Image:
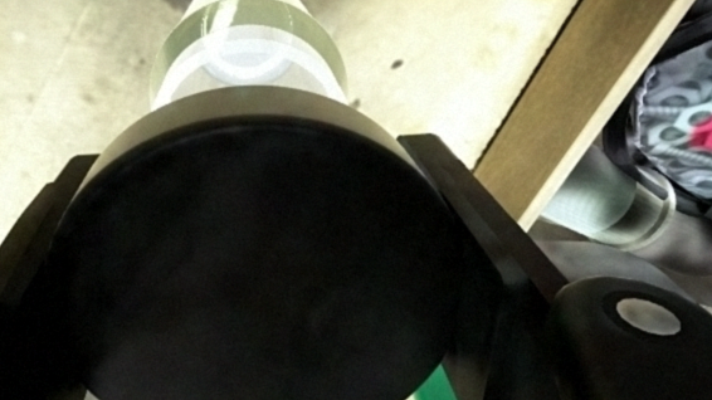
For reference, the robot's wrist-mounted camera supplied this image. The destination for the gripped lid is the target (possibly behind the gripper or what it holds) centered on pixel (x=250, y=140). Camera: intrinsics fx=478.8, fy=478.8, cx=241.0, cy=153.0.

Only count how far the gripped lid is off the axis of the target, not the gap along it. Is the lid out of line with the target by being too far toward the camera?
No
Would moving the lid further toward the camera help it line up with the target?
Yes
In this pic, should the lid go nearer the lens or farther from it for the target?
Nearer
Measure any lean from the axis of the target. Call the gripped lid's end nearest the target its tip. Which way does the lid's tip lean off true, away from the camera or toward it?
Away
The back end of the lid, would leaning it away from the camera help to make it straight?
Yes
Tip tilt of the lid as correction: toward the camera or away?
As correction, the tip should be tilted 2° toward the camera.
